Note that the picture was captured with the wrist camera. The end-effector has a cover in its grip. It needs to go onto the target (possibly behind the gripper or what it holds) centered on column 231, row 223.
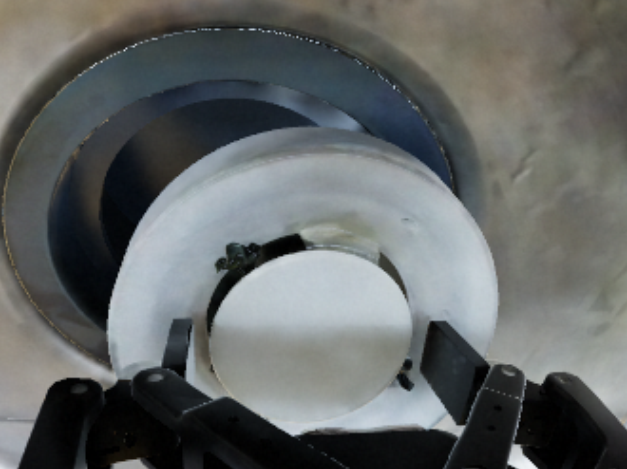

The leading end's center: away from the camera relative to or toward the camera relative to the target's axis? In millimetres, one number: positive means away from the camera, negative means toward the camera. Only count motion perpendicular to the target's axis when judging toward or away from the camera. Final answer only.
11.4
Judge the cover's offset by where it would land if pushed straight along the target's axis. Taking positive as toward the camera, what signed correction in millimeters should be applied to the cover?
+11.4 mm
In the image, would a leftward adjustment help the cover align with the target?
Yes
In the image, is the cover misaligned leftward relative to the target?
No
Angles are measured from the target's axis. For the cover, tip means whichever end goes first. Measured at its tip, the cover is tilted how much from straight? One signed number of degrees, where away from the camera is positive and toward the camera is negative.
+15°
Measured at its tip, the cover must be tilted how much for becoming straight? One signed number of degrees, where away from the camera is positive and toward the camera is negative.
-15°
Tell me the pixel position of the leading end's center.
(309, 318)
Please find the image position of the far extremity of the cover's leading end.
(316, 445)
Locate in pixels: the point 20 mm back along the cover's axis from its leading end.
(318, 349)
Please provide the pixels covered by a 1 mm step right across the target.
2.2
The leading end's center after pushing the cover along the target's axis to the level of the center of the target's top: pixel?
(292, 236)
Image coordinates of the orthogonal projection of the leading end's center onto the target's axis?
(235, 306)
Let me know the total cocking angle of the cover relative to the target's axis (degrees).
16 degrees
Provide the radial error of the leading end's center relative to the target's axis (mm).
29.1 mm
